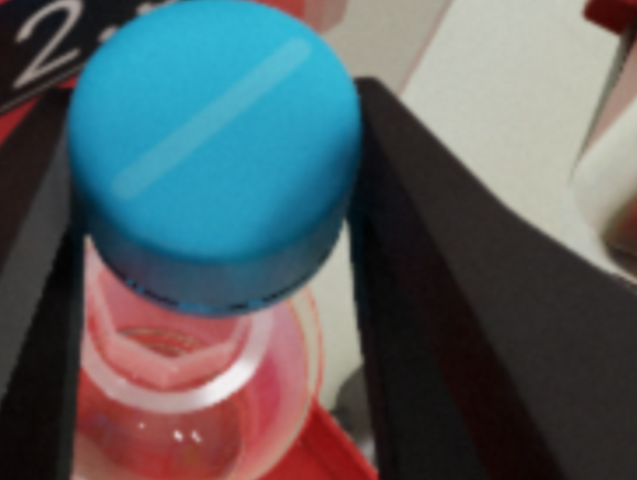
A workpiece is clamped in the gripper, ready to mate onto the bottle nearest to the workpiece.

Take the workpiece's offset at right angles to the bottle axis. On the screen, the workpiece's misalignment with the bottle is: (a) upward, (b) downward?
(a) upward
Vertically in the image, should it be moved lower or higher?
Lower
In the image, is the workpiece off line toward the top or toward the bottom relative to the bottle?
Toward the top
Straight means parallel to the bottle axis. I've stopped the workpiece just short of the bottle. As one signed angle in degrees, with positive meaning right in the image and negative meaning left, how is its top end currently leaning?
-5°
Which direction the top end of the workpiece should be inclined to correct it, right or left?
It should be inclined to the right.
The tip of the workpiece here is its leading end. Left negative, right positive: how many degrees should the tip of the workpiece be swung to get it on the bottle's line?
-5°
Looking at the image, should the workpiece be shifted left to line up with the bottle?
Yes
